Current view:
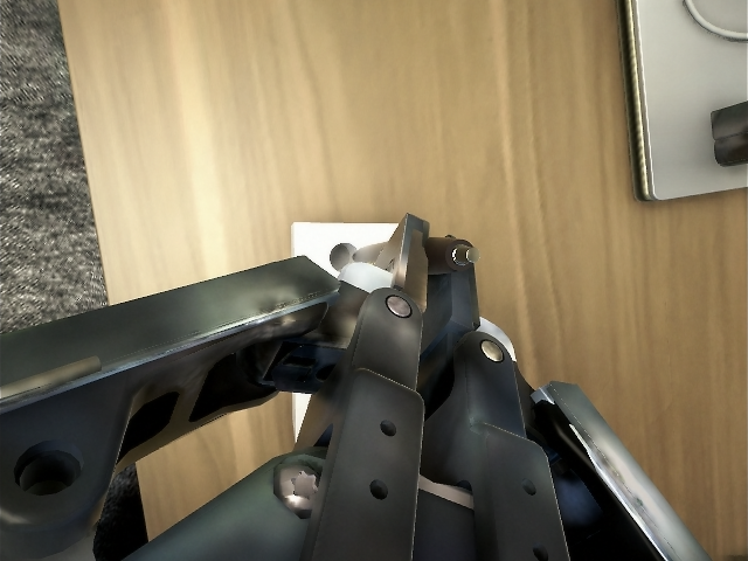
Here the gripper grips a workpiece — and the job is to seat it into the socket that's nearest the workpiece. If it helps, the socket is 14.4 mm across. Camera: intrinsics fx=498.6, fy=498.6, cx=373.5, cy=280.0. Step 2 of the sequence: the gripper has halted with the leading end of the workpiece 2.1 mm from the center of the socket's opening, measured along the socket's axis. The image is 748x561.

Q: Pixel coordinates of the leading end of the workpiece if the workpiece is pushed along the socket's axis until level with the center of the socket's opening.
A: (357, 257)
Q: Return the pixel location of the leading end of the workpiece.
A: (357, 257)
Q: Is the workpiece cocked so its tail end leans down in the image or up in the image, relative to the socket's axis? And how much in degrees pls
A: up, 1 degree
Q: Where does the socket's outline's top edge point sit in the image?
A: (344, 242)
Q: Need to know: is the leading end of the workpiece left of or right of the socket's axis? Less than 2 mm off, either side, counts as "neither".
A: right
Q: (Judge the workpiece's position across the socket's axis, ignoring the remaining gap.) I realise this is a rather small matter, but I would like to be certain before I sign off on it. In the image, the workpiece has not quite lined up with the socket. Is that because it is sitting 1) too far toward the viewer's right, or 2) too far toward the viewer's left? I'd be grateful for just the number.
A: 1
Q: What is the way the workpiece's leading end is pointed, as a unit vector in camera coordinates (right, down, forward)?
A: [-0.20, -0.04, 0.98]
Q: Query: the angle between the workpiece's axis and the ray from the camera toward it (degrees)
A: 10 degrees
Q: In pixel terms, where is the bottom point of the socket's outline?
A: (344, 273)
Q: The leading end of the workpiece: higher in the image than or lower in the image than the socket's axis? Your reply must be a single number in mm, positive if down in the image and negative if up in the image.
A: 0
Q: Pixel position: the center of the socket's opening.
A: (344, 257)
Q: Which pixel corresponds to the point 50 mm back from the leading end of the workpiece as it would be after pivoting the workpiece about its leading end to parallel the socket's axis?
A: (379, 260)
